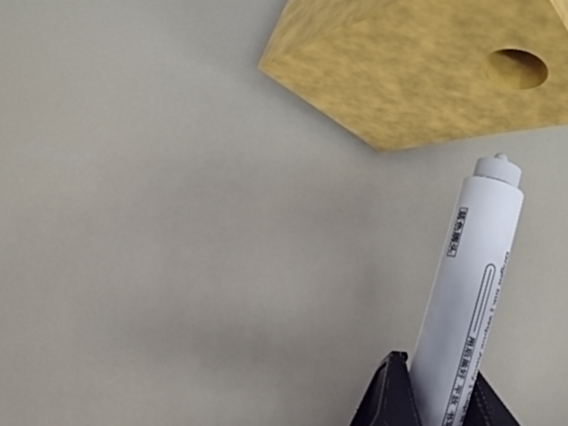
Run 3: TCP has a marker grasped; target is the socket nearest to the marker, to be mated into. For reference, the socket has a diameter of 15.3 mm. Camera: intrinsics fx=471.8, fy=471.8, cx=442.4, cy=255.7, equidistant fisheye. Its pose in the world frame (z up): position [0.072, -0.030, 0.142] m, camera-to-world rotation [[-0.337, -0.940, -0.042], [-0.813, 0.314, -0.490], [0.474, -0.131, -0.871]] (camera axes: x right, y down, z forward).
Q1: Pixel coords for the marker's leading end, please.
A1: [502, 153]
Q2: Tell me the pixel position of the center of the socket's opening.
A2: [514, 70]
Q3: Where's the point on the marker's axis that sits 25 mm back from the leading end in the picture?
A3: [472, 265]
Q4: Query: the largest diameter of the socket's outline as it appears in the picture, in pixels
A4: 67
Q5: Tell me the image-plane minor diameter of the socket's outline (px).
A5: 40
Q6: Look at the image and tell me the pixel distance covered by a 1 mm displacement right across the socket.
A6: 4.4
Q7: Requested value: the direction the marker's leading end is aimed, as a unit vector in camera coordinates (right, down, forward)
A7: [0.27, -0.96, 0.11]
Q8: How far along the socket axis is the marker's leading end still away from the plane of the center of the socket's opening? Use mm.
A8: 20.3 mm
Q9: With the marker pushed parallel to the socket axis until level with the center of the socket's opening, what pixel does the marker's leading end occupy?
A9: [513, 78]
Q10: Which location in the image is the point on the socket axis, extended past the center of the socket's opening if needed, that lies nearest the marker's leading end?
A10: [504, 146]
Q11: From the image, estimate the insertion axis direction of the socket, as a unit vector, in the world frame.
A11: [0.83, -0.56, 0.00]
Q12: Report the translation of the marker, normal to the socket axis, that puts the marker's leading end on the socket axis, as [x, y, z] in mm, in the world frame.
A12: [0.8, 1.2, 2.8]
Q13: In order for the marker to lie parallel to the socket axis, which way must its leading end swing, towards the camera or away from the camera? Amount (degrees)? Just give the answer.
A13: 7° away
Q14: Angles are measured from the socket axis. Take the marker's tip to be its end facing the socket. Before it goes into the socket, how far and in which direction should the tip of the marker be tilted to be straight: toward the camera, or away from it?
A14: 7° away from the camera
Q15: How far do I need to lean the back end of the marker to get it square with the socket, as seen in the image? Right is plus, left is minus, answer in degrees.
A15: 6°
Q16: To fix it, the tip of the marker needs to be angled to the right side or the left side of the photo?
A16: It needs to be angled to the left side.
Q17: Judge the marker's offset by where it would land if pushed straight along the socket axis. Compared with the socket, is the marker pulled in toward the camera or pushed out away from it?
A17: Pushed out
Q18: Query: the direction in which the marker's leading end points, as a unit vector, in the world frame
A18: [0.81, -0.57, 0.15]
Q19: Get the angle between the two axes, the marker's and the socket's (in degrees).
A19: 9
